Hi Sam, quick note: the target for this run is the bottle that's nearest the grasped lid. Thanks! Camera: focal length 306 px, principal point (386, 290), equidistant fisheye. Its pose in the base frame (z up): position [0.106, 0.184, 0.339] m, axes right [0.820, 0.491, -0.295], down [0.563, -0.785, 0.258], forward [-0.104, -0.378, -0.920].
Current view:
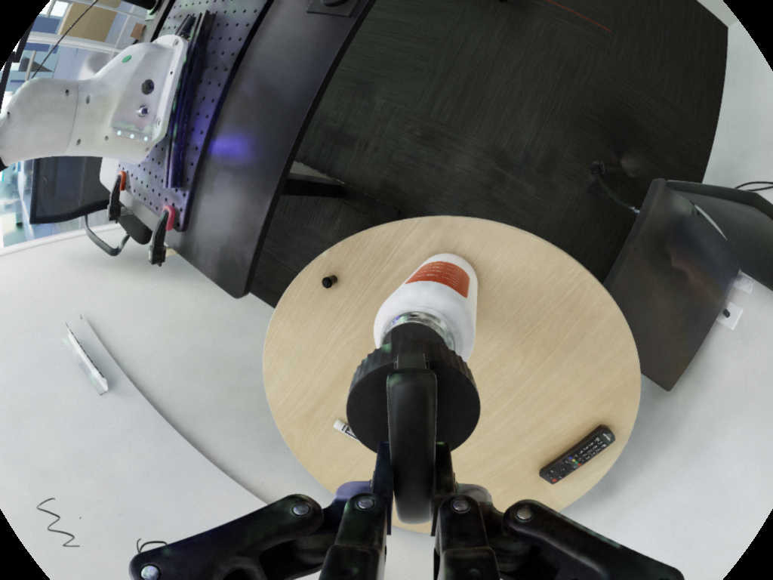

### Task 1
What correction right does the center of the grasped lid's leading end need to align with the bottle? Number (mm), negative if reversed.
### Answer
-9.3

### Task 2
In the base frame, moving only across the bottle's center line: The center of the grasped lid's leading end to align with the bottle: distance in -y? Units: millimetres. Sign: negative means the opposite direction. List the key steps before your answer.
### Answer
Move right ≈ -9.3 mm, along [0.98, 0.22, 0.00]
Move away from the camera ≈ 15.5 mm, along [0.22, -0.98, 0.00]
y: -9.3 × 0.22 + 15.5 × -0.98 = -17.2 mm
=> 17.2

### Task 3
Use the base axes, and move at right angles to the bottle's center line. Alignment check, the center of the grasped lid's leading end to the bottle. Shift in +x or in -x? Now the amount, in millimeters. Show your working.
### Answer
Move right ≈ -9.3 mm, along [0.98, 0.22, 0.00]
Move away from the camera ≈ 15.5 mm, along [0.22, -0.98, 0.00]
x: -9.3 × 0.98 + 15.5 × 0.22 = -5.7 mm
=> -x, 5.7 mm

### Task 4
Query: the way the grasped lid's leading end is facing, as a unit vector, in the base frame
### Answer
[-0.20, -0.12, -0.97]

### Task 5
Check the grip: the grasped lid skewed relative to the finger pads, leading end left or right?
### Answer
left

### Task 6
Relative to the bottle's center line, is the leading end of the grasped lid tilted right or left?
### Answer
left

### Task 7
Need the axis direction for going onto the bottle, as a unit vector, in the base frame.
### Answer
[0.00, 0.00, -1.00]

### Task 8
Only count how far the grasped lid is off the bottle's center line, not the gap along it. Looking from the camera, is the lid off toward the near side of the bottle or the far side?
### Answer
Near side

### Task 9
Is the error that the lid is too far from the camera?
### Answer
No
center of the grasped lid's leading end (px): (412, 393)
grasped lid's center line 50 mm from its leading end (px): (413, 459)
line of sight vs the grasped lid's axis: 35 degrees
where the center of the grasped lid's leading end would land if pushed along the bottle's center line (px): (432, 343)
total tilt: 13 degrees
